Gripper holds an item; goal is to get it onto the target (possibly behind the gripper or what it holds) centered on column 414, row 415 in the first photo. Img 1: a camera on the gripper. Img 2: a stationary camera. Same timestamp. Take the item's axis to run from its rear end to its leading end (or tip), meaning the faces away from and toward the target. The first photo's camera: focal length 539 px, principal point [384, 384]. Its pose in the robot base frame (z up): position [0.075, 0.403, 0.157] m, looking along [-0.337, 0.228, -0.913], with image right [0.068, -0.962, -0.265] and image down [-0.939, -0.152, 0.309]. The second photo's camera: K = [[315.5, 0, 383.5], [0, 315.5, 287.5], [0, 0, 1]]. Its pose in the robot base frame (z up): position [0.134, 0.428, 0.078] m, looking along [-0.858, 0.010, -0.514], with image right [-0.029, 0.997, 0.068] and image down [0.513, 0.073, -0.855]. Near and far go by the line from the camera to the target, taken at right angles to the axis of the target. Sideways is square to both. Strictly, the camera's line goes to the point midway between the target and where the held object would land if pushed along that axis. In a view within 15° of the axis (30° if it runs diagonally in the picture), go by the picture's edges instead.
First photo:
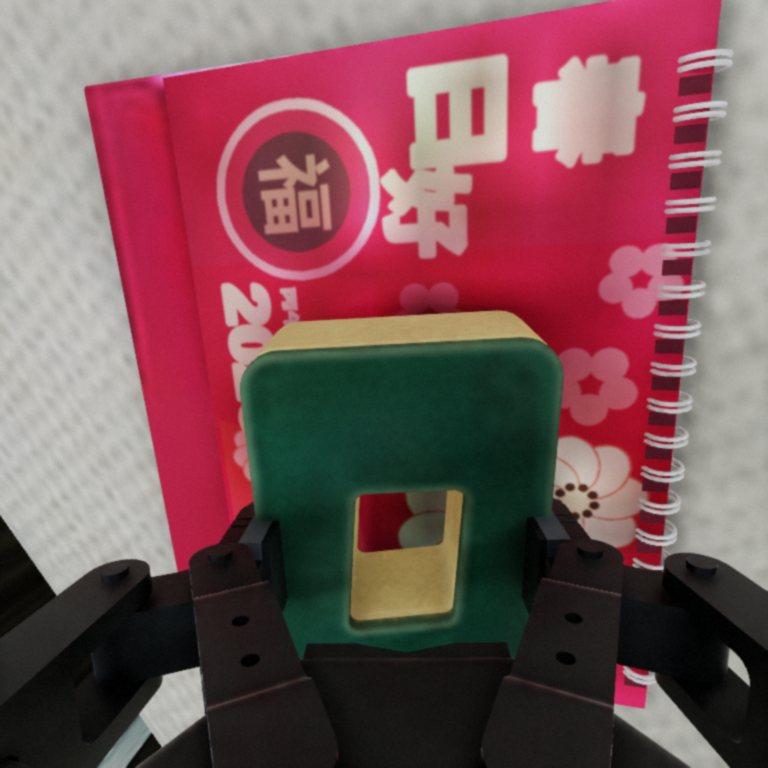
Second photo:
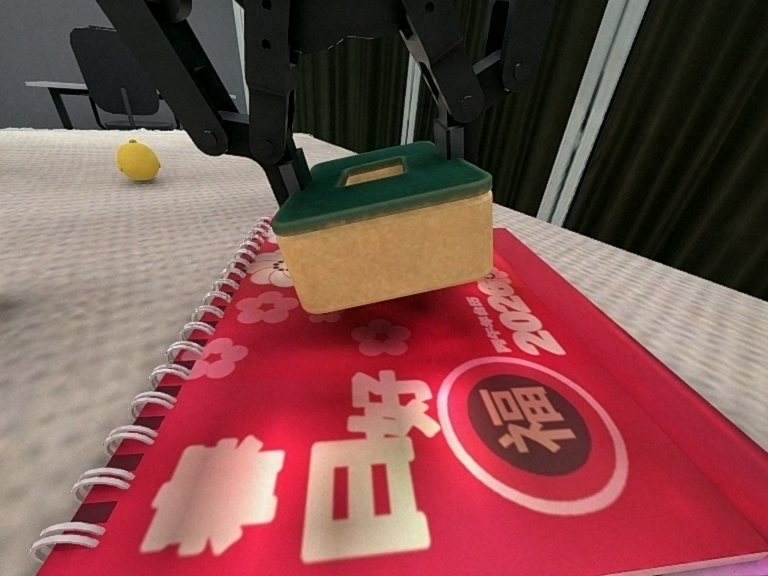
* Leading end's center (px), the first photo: [401, 500]
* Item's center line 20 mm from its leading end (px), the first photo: [402, 541]
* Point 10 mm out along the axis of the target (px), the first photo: [406, 427]
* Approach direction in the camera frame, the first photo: [0.26, -0.31, 0.91]
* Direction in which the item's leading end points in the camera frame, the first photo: [0.02, -0.33, 0.94]
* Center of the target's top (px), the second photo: [388, 292]
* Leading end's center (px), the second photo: [387, 237]
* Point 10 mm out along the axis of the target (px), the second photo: [389, 273]
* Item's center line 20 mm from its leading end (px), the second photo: [379, 197]
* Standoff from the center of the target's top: 19.0 mm
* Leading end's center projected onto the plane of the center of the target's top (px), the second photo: [384, 272]
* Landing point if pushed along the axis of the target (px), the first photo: [415, 471]
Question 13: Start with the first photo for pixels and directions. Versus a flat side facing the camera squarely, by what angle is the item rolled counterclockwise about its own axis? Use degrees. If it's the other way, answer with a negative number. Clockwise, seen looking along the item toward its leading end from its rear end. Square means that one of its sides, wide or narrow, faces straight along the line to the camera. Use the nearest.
0
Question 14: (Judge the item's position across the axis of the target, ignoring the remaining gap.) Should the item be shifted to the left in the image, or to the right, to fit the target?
It should be shifted to the left.
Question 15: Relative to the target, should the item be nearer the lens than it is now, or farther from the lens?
Nearer
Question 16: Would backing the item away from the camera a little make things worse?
Yes
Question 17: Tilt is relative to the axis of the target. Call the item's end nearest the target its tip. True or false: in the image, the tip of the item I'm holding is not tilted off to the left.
False
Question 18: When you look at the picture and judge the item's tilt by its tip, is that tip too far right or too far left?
The tip is too far left.
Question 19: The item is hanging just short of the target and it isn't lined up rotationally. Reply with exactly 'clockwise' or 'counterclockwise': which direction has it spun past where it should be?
clockwise
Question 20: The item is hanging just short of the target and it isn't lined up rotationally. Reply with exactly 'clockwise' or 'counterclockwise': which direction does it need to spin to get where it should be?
counterclockwise
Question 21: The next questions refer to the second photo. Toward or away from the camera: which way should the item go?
Toward the camera
